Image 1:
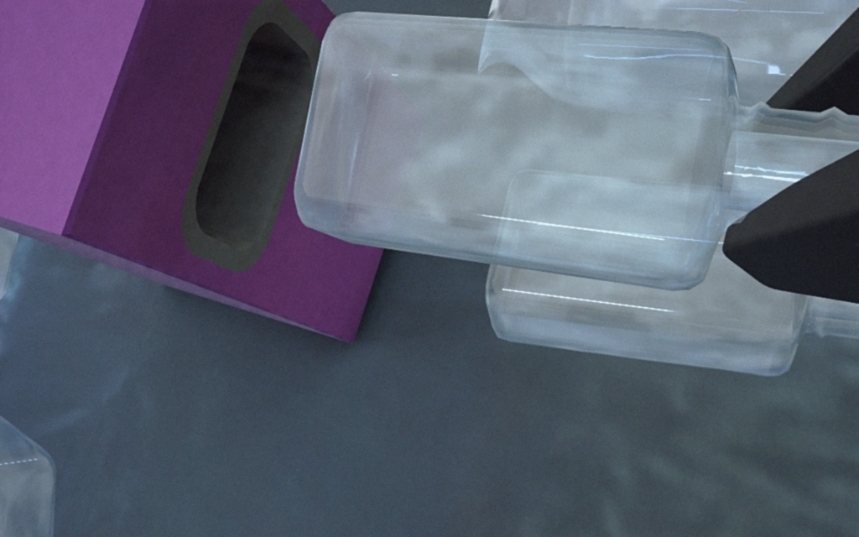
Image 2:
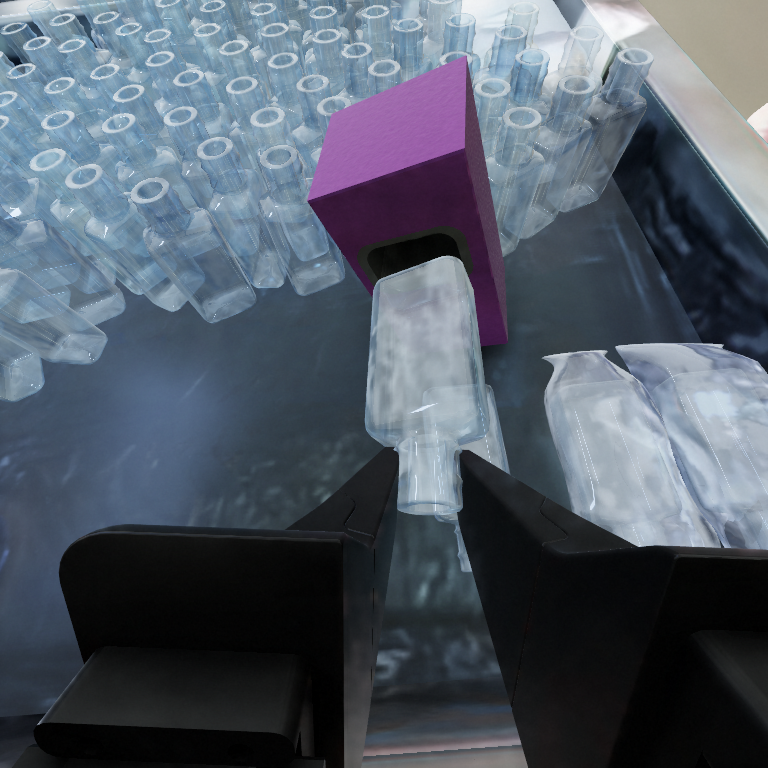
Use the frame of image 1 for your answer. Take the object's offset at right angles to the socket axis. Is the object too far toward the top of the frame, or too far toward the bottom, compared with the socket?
Too far toward the top

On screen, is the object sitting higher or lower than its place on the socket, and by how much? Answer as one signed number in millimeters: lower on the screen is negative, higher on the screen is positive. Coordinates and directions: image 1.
+4.7 mm

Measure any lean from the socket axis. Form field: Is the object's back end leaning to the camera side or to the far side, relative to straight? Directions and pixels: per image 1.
The back end leans 2° to the camera side.

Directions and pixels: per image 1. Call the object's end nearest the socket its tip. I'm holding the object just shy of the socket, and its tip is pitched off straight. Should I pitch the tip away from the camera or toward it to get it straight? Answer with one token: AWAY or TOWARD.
TOWARD

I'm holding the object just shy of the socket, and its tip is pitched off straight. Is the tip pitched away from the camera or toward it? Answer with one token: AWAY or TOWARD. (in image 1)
AWAY

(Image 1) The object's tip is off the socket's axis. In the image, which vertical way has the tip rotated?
Down

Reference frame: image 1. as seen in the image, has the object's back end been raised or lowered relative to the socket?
it's been raised.

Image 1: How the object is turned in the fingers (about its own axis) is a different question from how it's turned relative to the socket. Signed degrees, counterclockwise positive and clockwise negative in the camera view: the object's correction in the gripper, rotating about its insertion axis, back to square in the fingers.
-27°

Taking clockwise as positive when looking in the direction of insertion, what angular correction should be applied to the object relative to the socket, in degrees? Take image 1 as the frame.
4°
